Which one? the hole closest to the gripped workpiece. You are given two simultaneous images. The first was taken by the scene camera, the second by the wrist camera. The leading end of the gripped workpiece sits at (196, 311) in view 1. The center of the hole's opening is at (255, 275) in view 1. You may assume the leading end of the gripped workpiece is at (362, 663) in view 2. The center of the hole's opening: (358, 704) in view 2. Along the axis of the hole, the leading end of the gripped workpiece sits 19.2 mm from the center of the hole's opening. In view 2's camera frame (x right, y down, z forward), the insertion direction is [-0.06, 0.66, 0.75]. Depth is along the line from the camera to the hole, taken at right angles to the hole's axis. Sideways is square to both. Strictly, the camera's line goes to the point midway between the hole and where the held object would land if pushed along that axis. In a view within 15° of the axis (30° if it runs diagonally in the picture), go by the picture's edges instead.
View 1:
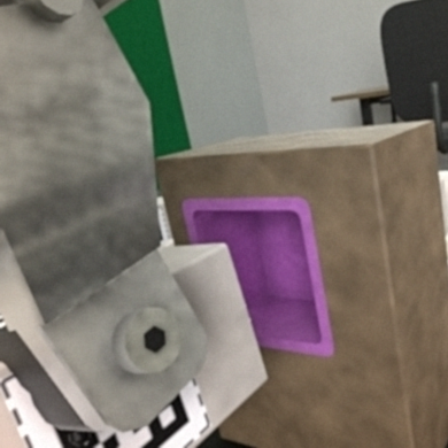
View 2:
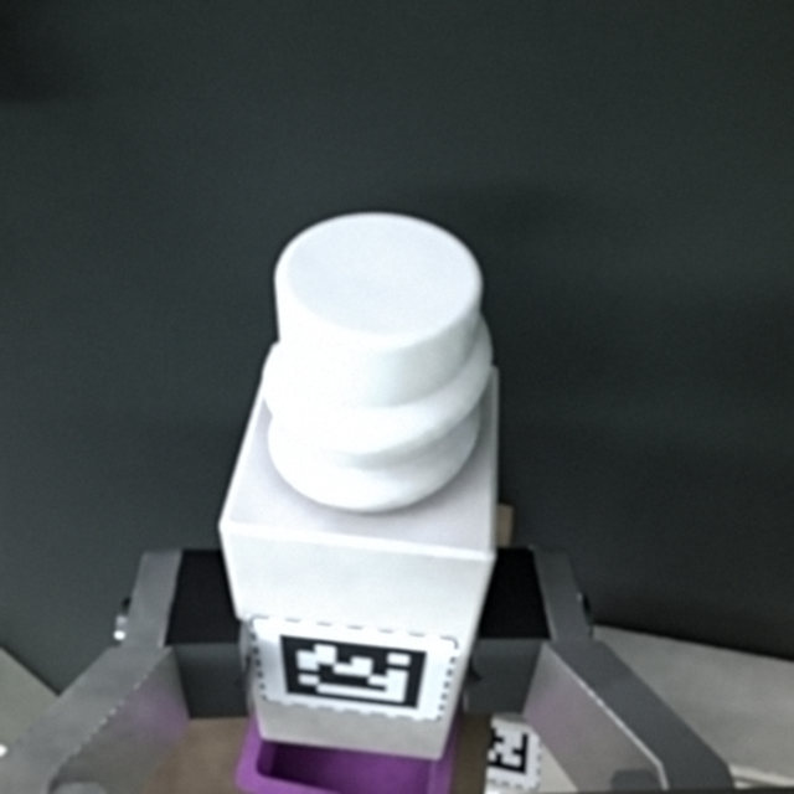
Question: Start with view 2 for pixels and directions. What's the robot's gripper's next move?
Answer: Turn the gripped workpiece 4.5 deg clockwise, as seen from its rear end. Then push it straight in.
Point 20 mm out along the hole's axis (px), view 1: (193, 312)
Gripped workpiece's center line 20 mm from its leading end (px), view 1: (116, 363)
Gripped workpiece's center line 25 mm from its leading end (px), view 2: (365, 592)
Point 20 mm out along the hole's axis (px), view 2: (361, 662)
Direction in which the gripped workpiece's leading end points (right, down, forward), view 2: [-0.05, 0.68, 0.73]
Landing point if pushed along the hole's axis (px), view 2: (359, 703)
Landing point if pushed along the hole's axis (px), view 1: (255, 276)
